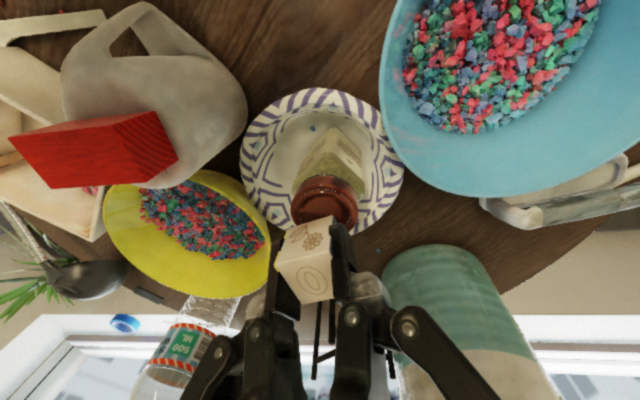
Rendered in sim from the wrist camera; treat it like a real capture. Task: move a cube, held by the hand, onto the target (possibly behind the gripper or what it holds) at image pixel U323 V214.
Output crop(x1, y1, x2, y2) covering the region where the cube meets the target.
crop(230, 170, 420, 360)
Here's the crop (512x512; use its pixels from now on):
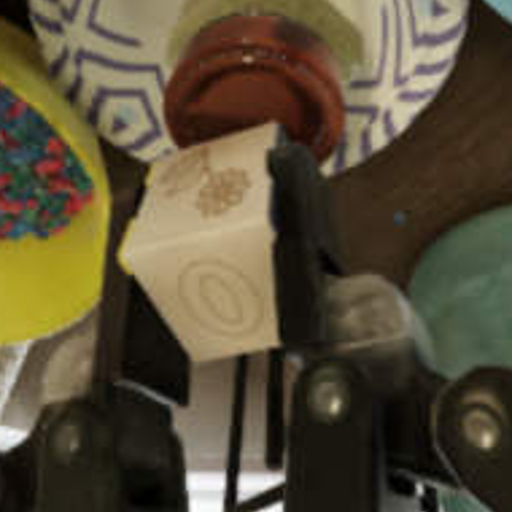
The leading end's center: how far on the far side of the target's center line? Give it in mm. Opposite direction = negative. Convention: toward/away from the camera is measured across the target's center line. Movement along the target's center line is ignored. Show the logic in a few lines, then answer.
Leading end at (242, 191), target at (252, 119)
Gap along the axis ≈ 17.7 mm
Pushed straight on, it lands at (249, 140)
Its miss has a component of 21.2 px further from the camera
Scale that way ≈ 3.28 px/mm
Offset = 21.2 / 3.28 = 6.5 mm
Answer: 6.5
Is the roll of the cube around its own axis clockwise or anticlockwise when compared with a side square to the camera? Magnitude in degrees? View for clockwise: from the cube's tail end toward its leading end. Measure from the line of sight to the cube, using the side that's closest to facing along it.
31° anticlockwise
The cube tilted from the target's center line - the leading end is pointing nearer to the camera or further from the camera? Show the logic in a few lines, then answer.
If it were straight, the cube would be seen about 44° from end-on
It's seen about 40° from end-on
Its tail end leans 44 - 40 = 4° nearer to the camera, so its leading end points further from the camera
Answer: Further
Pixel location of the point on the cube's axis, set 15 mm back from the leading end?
(234, 239)
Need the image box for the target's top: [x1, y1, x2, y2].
[161, 39, 344, 186]
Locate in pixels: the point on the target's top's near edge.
(263, 40)
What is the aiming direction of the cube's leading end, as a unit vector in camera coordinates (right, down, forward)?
[0.11, -0.49, 0.87]
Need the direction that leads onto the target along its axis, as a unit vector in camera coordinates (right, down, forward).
[0.10, -0.55, 0.83]
